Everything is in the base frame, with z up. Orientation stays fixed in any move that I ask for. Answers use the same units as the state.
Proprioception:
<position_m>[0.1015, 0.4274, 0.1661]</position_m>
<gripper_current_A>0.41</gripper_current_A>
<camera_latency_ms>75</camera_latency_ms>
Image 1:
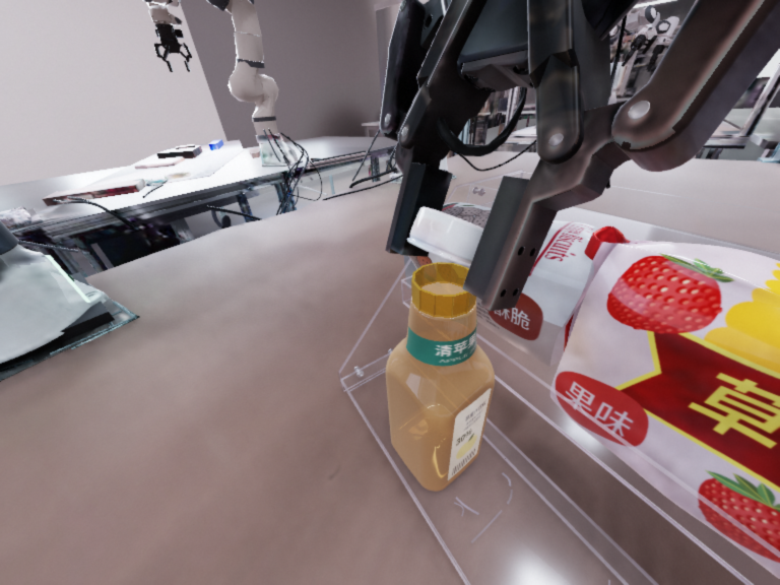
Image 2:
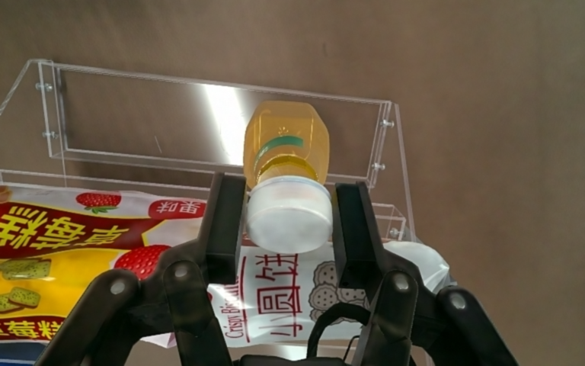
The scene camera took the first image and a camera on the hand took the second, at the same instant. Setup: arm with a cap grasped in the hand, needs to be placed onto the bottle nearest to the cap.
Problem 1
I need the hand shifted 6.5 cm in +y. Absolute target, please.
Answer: [0.1015, 0.4924, 0.1661]
